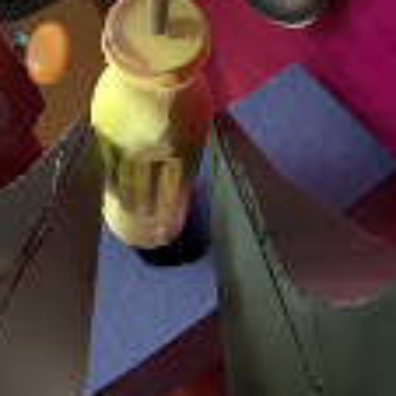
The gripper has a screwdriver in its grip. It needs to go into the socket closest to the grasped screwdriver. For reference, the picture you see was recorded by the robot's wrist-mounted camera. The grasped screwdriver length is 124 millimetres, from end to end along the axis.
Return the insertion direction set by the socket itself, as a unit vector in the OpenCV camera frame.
[0.08, 0.63, 0.77]
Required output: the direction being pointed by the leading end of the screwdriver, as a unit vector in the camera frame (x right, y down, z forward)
[-0.06, 0.61, 0.79]
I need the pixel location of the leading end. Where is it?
(145, 212)
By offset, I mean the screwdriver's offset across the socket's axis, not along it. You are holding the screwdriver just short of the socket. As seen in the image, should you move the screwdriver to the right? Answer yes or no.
Yes
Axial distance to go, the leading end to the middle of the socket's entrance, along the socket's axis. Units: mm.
6.7 mm
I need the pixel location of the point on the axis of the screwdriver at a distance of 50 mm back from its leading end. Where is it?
(153, 88)
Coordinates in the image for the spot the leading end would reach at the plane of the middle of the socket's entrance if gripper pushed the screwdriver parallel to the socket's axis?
(149, 225)
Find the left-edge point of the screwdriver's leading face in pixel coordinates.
(105, 219)
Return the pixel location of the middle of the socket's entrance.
(170, 225)
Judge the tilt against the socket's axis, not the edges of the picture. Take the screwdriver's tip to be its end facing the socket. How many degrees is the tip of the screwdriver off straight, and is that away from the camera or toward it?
3°, away from the camera
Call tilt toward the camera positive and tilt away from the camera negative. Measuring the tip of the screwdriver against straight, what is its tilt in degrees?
-3°
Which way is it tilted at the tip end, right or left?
left
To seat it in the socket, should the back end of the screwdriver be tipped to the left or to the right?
left
